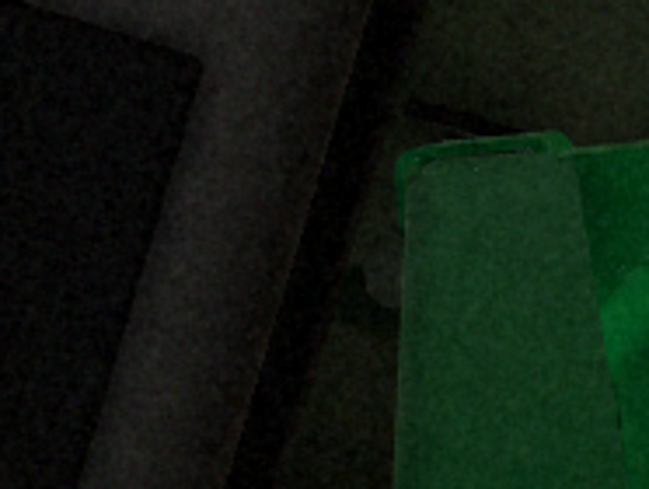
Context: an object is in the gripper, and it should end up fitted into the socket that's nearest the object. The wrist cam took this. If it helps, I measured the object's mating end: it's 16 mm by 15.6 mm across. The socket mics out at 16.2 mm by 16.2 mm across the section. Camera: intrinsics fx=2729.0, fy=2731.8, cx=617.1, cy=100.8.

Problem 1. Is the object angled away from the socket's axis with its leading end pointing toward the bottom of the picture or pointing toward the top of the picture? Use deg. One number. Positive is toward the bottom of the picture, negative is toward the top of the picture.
-13
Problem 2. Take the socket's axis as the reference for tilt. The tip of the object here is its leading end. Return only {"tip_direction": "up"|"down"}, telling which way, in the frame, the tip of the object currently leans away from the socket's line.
{"tip_direction": "up"}
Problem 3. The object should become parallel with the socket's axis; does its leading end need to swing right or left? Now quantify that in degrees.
8 degrees right
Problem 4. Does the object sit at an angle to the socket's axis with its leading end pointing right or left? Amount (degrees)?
8 degrees left
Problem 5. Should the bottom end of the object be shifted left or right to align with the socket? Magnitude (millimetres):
2 mm left
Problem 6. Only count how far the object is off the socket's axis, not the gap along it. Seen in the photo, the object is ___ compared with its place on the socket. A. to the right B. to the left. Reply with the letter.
A
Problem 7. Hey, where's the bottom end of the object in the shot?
(494, 219)
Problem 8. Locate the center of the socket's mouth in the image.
(478, 222)
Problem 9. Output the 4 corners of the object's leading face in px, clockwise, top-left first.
(421, 160), (556, 149), (565, 277), (432, 288)
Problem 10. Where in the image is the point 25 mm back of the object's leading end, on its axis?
(498, 288)
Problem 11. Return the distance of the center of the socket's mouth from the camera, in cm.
32.3 cm
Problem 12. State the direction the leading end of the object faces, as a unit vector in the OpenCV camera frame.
[-0.06, -0.25, 0.97]
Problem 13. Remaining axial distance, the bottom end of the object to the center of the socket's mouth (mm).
Unclear when looking along the axis: roughly 0 to 9 mm. A look from the side would help.
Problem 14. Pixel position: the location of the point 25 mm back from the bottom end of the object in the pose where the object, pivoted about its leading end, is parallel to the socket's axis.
(465, 234)
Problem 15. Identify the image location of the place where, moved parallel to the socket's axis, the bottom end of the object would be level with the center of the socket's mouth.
(499, 217)
